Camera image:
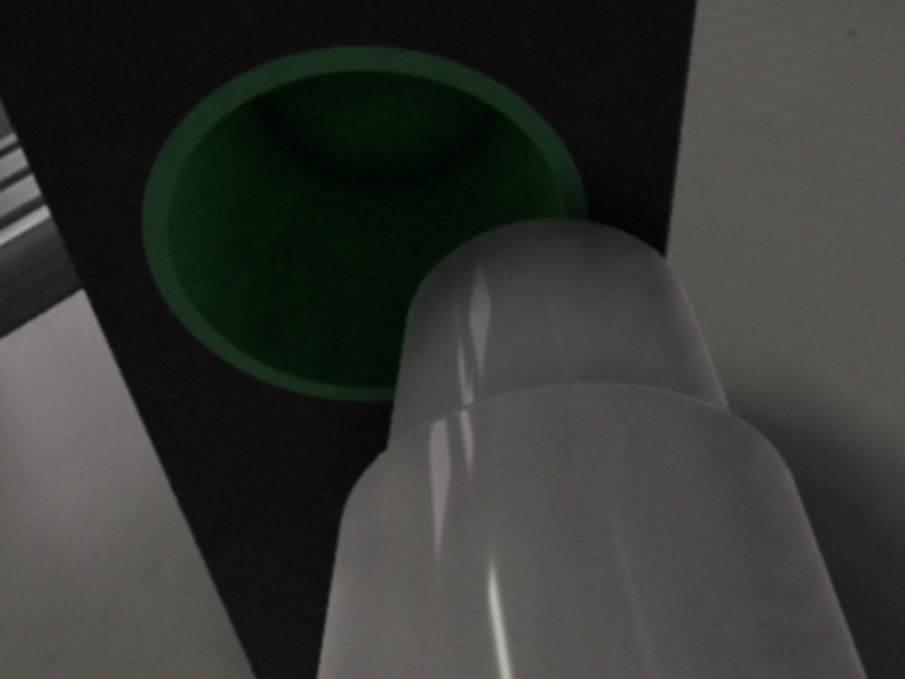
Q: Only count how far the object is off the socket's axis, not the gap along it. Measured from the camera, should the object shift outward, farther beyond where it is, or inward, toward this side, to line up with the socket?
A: Inward

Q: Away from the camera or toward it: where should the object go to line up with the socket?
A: Toward it

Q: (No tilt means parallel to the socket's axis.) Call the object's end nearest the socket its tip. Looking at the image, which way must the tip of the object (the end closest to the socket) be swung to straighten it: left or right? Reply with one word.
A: left

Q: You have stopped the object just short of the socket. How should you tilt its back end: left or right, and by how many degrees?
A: Right, 5°

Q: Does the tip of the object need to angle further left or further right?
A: Further left

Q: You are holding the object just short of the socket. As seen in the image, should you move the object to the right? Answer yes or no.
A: No

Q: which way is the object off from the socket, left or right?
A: right

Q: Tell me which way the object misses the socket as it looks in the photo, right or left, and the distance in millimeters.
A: Right, 13.9 millimeters
